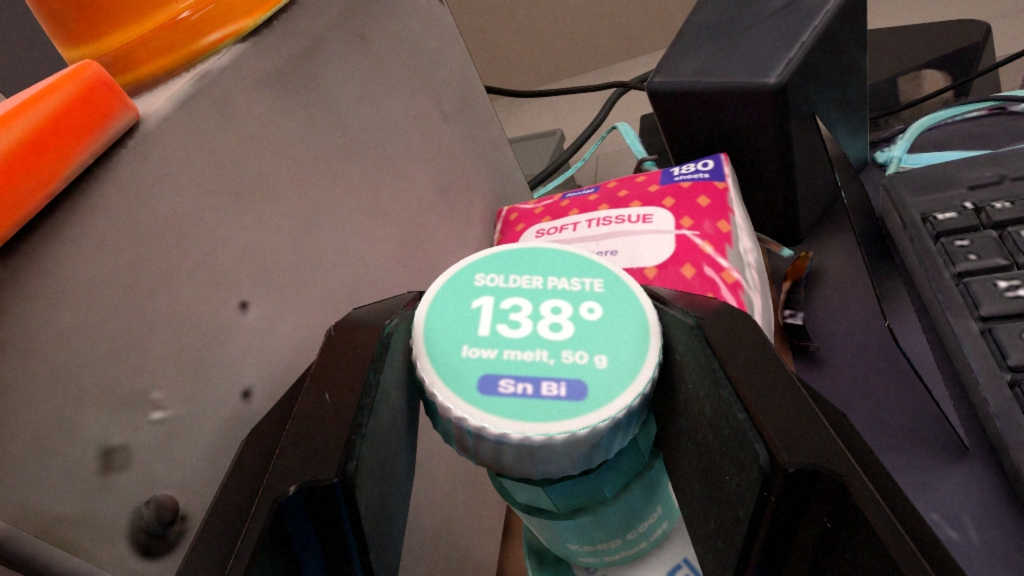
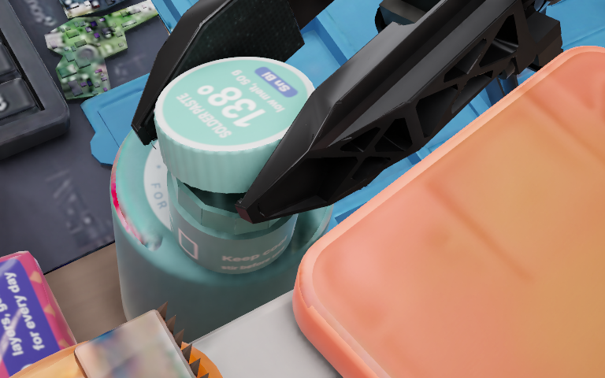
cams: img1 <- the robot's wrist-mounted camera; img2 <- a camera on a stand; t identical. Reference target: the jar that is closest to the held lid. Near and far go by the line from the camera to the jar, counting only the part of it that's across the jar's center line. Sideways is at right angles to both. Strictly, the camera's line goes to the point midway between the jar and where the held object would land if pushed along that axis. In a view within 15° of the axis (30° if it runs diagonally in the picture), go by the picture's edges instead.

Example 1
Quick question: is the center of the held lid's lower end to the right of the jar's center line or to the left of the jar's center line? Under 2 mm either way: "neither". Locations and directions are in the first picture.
neither
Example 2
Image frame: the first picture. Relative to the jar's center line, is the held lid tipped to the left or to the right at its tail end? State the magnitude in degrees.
right, 18°
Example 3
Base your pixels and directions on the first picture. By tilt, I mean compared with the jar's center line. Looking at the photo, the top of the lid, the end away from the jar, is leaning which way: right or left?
right
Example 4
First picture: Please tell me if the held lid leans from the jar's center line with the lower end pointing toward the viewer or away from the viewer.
away
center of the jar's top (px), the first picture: (554,399)
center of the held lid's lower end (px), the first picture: (534,370)
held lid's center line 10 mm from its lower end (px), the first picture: (535,332)
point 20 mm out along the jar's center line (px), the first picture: (510,323)
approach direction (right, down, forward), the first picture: [0.38, 0.70, 0.61]
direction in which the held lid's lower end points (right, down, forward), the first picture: [0.01, 0.69, 0.73]
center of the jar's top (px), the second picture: (237,159)
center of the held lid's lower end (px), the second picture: (240,142)
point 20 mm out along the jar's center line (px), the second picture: (242,114)
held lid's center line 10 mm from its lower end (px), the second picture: (236,108)
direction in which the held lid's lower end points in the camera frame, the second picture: [0.07, 0.76, 0.65]
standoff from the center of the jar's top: 8.5 mm
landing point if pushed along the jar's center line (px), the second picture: (239,160)
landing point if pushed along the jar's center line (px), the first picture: (552,400)
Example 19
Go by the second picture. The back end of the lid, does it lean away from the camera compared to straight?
Yes
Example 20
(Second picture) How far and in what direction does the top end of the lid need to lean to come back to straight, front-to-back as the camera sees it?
20° toward the camera
